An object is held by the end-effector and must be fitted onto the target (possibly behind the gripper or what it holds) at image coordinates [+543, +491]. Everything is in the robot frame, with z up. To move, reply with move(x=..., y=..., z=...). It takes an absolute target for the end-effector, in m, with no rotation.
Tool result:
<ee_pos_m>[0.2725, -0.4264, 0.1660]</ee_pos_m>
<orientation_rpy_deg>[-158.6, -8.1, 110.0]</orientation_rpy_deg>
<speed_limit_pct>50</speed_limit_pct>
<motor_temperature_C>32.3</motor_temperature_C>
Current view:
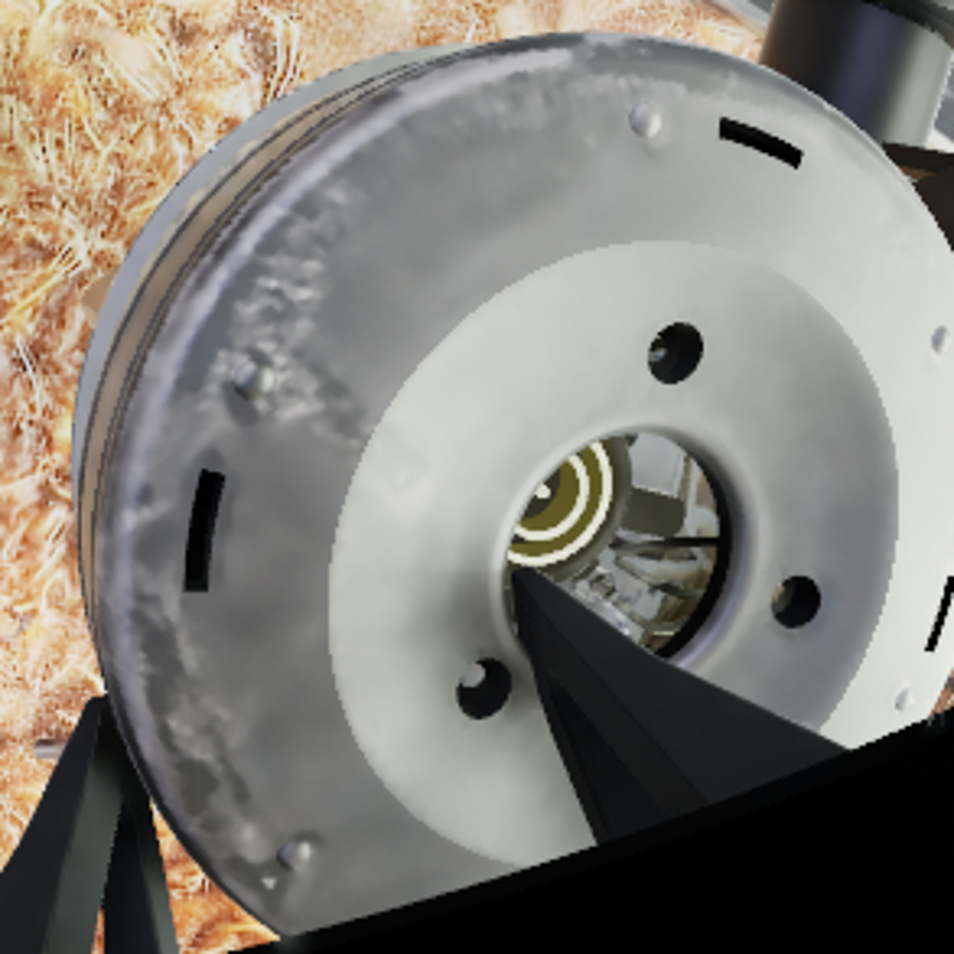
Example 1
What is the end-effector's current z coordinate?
0.1660
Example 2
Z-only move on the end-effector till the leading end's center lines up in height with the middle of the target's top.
move(x=0.2725, y=-0.4264, z=0.1622)
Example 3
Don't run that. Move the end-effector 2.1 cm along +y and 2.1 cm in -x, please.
move(x=0.2515, y=-0.4054, z=0.1660)
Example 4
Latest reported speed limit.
50%
